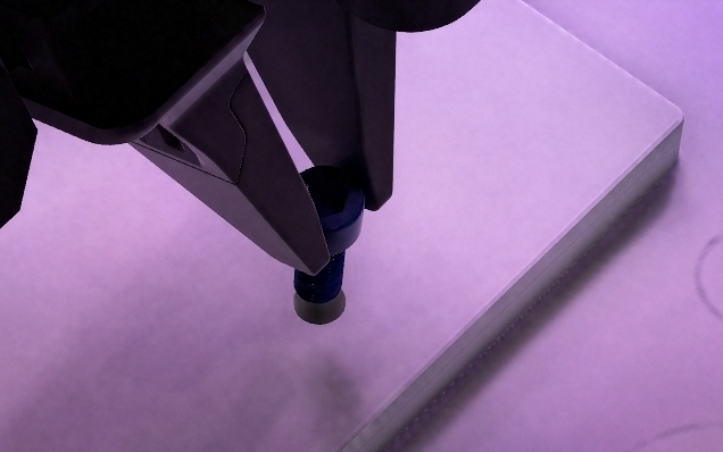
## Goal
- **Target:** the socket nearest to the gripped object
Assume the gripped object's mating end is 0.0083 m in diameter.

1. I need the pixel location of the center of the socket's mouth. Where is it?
[319, 301]
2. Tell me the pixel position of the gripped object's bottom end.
[317, 284]
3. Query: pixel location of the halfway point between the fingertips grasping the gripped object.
[334, 224]
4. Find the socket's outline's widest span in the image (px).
52
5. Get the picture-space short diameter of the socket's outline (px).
43
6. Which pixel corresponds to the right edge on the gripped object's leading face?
[341, 284]
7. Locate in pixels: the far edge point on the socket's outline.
[318, 280]
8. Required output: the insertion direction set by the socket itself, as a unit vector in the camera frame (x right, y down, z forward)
[0.00, 0.55, 0.84]
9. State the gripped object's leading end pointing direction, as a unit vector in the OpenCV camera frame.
[-0.08, 0.49, 0.87]
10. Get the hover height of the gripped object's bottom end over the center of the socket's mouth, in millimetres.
10
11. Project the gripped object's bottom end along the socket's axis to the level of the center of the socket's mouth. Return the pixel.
[318, 316]
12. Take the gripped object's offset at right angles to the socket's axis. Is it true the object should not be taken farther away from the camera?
No
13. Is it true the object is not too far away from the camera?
Yes
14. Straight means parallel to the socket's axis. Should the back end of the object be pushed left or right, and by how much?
Left, 4°
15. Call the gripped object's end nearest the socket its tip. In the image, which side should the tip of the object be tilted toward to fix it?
Right
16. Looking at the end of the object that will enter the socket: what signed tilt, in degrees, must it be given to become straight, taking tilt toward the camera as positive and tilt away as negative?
4°
